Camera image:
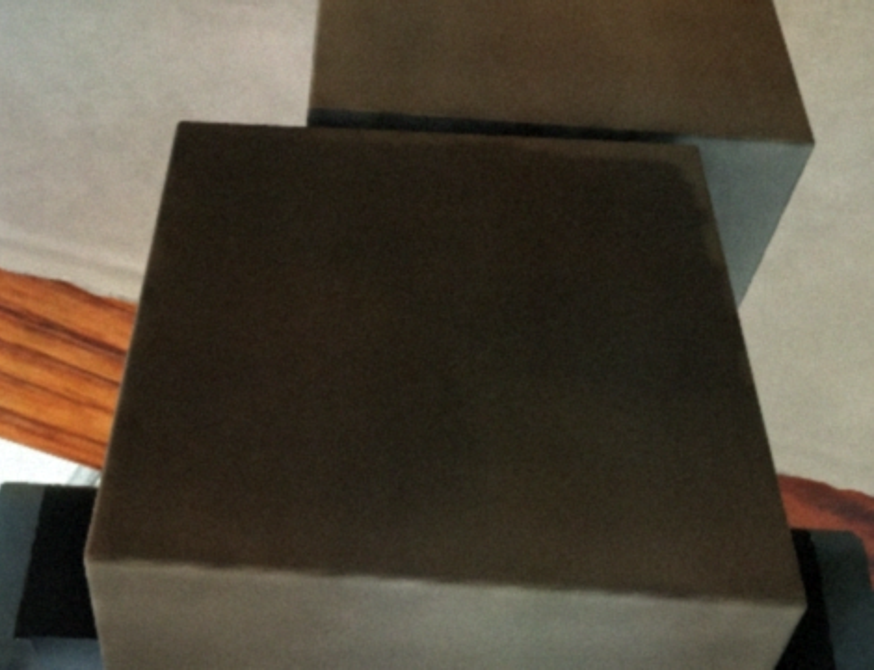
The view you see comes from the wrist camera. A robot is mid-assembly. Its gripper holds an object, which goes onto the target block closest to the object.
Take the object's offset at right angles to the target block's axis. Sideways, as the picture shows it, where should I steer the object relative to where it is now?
Further right

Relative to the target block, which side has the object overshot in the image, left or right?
Left

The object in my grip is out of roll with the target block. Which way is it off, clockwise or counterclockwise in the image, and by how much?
Counterclockwise, by 2°.

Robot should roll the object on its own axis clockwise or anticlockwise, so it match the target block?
clockwise

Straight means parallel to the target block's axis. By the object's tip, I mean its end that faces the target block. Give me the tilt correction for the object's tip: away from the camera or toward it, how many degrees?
Toward the camera, 4°

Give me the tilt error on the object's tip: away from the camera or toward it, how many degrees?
Away from the camera, 4°

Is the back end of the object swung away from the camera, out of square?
No

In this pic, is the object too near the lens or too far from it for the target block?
Too near

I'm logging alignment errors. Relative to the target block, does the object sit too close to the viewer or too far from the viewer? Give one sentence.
It sits too close to the viewer.
